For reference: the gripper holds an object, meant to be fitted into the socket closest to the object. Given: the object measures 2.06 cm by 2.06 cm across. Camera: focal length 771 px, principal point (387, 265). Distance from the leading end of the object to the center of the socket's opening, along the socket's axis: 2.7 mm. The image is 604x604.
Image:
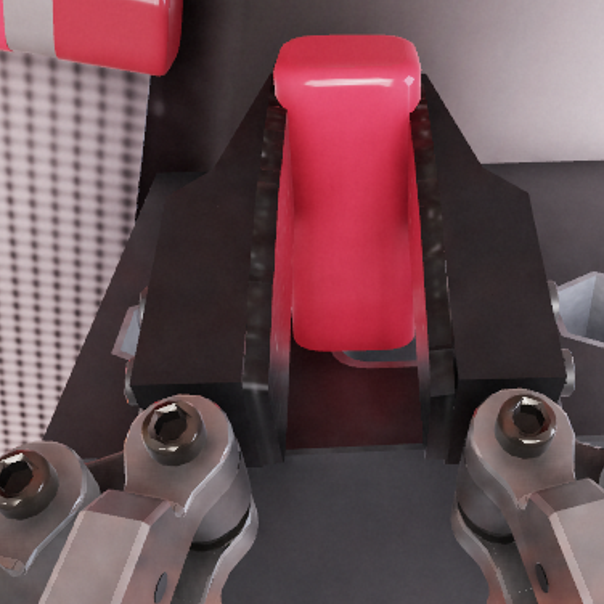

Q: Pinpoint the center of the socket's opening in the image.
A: (402, 319)

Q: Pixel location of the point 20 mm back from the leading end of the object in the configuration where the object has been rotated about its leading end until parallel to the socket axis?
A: (351, 214)

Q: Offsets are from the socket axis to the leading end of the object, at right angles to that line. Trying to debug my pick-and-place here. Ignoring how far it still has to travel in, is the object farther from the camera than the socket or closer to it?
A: Closer

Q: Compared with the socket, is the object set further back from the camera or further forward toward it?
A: Further forward

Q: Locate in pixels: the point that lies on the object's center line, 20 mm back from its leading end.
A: (351, 212)

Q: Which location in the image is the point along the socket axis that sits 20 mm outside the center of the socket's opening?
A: (403, 221)

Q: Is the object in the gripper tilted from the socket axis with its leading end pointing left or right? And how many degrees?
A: 0 deg

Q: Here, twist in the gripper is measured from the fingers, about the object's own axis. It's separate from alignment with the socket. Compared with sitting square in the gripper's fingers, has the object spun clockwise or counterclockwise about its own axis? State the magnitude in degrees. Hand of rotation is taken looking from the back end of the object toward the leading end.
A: 1 deg clockwise

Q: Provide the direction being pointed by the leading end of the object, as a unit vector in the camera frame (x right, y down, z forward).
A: [0.00, 0.86, 0.51]

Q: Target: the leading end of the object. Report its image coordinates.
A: (354, 314)

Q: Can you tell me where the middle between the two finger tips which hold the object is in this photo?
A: (349, 81)

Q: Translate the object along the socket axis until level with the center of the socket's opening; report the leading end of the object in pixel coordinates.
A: (354, 327)

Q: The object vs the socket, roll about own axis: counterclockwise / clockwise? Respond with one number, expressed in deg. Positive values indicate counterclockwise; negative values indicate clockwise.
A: -2

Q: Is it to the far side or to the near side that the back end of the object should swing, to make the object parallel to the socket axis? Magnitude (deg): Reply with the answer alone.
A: 2 deg to the near side

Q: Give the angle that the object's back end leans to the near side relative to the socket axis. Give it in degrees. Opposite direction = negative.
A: -2

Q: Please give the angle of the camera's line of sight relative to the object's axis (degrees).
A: 56
